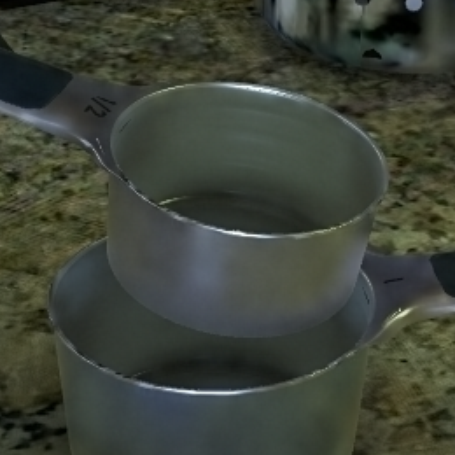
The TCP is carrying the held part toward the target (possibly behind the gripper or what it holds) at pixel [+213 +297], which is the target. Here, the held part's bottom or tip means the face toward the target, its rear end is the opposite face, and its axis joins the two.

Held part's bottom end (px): (230, 265)
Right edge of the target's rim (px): (373, 299)
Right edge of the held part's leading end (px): (353, 278)
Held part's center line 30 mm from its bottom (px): (246, 169)
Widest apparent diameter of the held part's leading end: 248 px
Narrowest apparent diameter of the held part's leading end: 141 px
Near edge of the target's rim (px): (211, 389)
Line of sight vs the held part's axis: 55°
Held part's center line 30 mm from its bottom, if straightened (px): (232, 165)
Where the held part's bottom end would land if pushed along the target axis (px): (230, 288)

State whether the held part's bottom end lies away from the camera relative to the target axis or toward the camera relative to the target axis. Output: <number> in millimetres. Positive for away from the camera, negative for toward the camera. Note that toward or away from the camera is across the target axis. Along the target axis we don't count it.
4.7

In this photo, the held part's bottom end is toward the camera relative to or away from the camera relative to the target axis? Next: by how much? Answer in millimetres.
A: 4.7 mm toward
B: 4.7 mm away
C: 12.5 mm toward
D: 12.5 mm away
B

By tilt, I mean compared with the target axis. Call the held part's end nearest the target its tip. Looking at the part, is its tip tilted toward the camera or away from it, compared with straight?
away

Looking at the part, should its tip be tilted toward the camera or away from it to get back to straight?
toward

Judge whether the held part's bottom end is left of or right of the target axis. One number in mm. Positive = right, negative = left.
4.4

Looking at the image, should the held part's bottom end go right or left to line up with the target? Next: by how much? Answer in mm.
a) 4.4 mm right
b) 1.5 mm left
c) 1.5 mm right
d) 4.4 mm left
d

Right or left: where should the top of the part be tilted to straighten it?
left

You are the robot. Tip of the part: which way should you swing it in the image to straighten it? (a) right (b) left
a
